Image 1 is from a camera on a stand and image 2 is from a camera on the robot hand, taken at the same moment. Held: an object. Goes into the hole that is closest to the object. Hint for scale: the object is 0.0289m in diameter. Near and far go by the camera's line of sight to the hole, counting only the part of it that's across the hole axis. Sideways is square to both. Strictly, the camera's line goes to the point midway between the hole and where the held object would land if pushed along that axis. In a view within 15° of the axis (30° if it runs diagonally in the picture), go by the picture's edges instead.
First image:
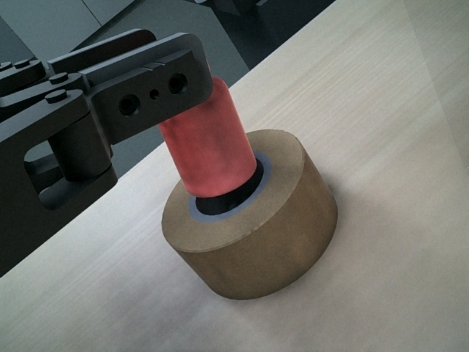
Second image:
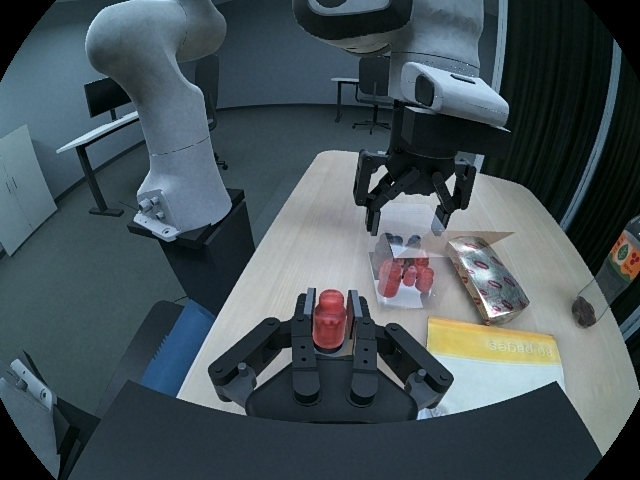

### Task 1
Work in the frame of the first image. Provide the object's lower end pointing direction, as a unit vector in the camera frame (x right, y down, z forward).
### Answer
[0.32, 0.82, 0.47]
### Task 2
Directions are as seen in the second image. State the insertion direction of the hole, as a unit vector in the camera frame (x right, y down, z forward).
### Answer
[0.00, 0.77, 0.64]
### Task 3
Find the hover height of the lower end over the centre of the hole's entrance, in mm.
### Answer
5.5 mm
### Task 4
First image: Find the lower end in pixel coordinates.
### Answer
(221, 176)
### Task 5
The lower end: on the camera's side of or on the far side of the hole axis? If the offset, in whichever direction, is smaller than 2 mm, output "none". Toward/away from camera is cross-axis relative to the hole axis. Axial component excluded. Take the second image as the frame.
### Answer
none
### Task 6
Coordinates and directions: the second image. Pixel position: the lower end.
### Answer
(328, 337)
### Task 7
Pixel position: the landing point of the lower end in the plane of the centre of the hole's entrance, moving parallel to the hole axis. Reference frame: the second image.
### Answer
(328, 340)
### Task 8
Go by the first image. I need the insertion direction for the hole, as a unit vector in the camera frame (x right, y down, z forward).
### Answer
[0.51, 0.68, 0.53]
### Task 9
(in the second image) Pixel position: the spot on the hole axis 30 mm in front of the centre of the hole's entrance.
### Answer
(328, 324)
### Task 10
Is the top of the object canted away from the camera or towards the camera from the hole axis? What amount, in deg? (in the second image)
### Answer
away, 13.5°
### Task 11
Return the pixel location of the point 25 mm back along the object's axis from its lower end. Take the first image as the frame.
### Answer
(198, 119)
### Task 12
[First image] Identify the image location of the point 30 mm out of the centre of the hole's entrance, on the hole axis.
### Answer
(186, 128)
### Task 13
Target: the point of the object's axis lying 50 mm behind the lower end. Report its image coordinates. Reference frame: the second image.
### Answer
(331, 297)
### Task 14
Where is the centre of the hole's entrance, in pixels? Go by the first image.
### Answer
(228, 185)
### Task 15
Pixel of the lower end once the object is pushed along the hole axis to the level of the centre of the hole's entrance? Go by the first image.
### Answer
(228, 185)
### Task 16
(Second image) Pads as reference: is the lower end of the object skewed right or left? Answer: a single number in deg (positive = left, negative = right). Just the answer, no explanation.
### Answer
-0.8
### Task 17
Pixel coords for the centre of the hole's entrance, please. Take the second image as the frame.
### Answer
(327, 339)
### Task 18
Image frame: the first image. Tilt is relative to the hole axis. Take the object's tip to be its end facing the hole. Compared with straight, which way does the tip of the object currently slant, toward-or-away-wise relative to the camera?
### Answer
Toward the camera
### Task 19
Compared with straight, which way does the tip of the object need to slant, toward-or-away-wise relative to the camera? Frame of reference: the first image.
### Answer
Away from the camera
